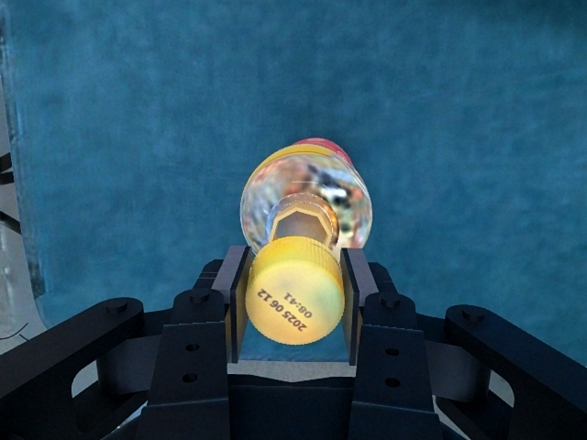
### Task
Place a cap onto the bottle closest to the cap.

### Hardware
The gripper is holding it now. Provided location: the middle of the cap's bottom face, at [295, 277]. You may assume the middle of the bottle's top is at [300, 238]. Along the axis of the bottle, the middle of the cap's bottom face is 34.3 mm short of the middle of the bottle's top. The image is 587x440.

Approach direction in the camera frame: [0.07, -0.20, 0.98]
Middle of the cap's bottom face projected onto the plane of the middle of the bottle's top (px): [301, 250]
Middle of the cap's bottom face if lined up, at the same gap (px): [293, 263]
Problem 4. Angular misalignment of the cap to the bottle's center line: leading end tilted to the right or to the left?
Left
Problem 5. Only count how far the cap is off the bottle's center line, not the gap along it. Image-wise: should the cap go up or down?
Up
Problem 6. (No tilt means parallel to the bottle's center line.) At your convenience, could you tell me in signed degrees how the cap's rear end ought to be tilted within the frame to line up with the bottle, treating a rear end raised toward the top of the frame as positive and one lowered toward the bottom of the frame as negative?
+12°
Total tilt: 12°
